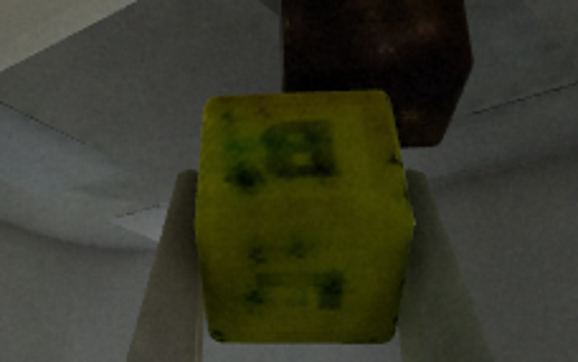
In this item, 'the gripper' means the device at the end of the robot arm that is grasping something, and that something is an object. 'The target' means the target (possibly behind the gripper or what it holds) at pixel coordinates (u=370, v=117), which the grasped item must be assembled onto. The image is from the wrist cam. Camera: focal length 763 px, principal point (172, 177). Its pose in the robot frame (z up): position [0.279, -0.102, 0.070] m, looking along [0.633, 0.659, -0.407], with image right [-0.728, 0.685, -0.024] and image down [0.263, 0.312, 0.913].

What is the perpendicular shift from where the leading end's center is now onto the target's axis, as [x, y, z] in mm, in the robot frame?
[-13.5, 9.3, 0.0]
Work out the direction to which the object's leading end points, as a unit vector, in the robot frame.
[0.20, 0.30, -0.93]
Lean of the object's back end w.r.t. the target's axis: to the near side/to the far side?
Near side
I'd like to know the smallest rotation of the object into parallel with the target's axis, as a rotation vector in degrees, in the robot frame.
[-17, 12, 0]
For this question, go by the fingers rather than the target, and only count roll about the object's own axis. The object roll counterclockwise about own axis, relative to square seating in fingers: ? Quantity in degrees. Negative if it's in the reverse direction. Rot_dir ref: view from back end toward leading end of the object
+2
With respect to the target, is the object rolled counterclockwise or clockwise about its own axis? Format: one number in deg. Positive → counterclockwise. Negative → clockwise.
0
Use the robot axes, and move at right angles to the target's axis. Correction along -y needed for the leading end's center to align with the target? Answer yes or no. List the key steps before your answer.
Move right ≈ 16.4 mm, along [-0.86, 0.51, 0.00]
Move to the far side ≈ 1.1 mm, along [0.51, 0.86, 0.00]
y: 16.4 × 0.51 + 1.1 × 0.86 = 9.3 mm
So: No
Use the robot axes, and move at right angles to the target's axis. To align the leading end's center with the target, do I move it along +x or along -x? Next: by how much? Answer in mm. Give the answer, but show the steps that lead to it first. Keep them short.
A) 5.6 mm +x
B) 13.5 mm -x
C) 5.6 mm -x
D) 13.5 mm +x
Move right ≈ 16.4 mm, along [-0.86, 0.51, 0.00]
Move to the far side ≈ 1.1 mm, along [0.51, 0.86, 0.00]
x: 16.4 × -0.86 + 1.1 × 0.51 = -13.5 mm
So: B
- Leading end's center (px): (294, 154)
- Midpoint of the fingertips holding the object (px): (297, 192)
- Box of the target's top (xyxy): [287, 69, 474, 155]
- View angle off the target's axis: 62°
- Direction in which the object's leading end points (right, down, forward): [0.08, -0.71, 0.70]
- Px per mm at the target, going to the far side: 2.2
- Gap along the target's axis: 8.0 mm
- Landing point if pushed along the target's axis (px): (293, 121)
